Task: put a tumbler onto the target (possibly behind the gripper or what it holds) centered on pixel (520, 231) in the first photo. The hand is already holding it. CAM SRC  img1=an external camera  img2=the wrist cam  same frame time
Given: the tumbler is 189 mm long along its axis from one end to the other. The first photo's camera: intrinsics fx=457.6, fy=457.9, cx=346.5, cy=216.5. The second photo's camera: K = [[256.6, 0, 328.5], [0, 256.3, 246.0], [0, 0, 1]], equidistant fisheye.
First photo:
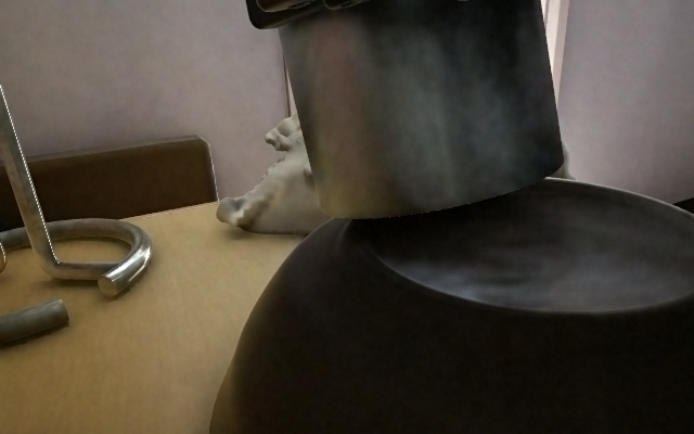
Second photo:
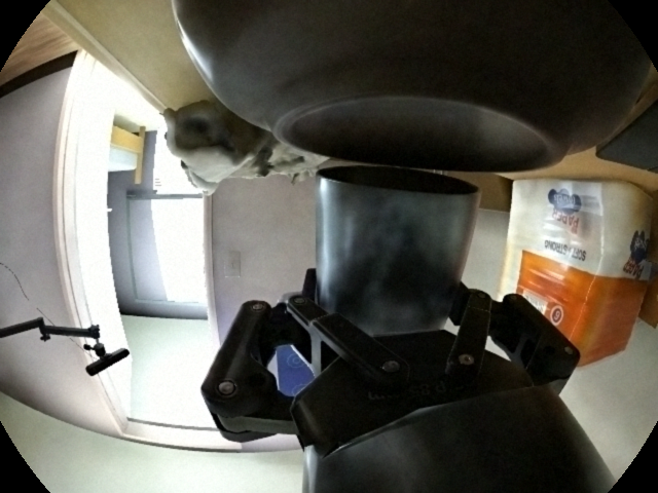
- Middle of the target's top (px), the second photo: (419, 142)
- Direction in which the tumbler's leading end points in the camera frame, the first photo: [0.23, 0.95, 0.21]
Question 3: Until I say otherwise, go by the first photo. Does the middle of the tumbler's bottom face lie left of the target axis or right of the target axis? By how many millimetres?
Left, 27.1 mm
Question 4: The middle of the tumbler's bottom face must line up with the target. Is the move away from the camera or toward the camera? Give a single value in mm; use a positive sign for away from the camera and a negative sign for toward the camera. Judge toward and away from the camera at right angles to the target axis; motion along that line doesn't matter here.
-16.5
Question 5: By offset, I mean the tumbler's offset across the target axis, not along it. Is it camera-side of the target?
No.
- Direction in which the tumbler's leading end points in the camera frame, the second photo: [0.02, -0.91, -0.41]
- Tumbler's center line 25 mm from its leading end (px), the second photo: (394, 223)
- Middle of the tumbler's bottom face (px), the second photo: (399, 175)
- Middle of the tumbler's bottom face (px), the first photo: (435, 182)
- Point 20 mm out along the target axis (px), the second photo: (416, 196)
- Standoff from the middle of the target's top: 9.5 mm
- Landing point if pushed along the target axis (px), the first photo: (434, 208)
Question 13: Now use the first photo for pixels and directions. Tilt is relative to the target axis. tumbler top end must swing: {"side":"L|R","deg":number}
{"side":"R","deg":12.3}
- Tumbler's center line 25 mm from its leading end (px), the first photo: (421, 109)
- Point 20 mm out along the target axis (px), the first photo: (526, 167)
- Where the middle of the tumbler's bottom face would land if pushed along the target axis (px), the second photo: (400, 156)
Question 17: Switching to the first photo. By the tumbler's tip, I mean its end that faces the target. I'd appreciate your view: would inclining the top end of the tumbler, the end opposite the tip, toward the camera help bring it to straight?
Yes
